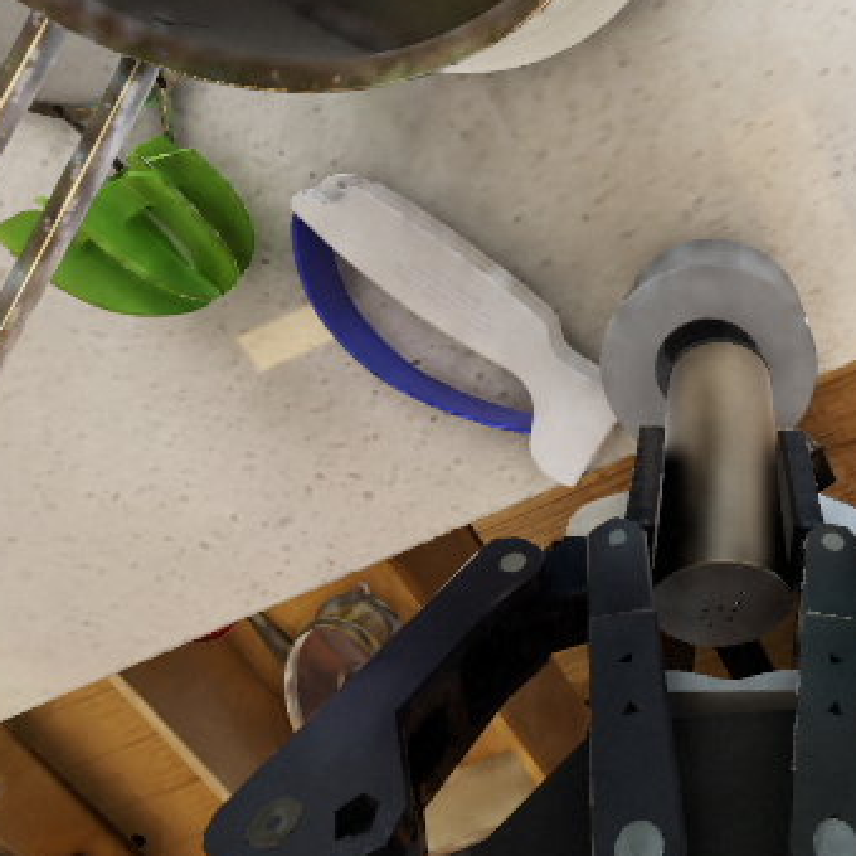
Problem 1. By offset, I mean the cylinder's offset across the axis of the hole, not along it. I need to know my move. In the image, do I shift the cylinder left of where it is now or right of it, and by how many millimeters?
Left of it, 4 mm
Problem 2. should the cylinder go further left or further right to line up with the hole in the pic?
further left
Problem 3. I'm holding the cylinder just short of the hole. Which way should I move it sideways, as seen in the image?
Left.
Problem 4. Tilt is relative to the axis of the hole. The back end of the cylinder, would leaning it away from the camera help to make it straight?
No
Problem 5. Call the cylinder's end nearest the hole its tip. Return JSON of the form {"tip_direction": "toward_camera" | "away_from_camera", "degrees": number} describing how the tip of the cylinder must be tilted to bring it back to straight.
{"tip_direction": "away_from_camera", "degrees": 17}
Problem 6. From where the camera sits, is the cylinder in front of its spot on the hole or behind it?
in front
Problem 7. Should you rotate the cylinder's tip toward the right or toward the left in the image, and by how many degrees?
Toward the right, 3°
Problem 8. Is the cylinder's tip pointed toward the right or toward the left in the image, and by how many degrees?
Toward the left, 3°
